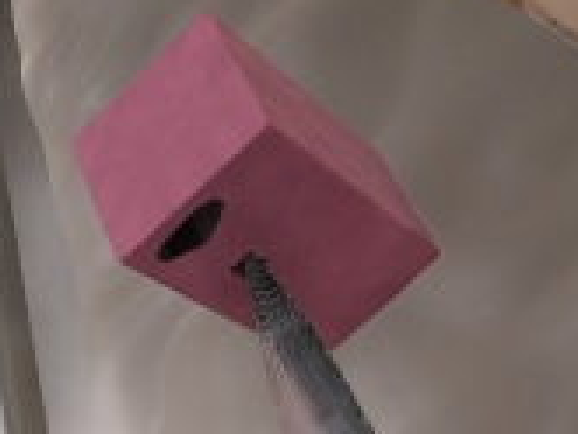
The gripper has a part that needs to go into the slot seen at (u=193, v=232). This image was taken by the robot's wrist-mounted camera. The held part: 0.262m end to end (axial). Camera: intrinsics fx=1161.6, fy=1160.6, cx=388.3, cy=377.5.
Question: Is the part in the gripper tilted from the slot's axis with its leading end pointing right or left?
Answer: Right
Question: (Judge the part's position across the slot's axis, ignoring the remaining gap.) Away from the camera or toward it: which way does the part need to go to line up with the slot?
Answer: toward
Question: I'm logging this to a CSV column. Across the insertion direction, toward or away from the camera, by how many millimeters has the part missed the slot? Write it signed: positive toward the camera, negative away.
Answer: -4.0
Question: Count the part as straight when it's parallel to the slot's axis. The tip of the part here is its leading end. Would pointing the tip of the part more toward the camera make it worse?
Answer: No
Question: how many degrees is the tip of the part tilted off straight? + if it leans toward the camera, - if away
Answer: -5°
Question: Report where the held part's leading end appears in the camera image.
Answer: x=251, y=258
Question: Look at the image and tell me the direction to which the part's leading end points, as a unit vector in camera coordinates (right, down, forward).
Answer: [-0.36, -0.71, 0.61]
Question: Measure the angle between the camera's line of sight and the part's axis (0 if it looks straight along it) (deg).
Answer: 44
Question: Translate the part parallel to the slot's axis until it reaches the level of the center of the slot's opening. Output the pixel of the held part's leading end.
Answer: x=237, y=229
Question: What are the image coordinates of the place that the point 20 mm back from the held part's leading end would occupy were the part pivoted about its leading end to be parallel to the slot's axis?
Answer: x=292, y=341
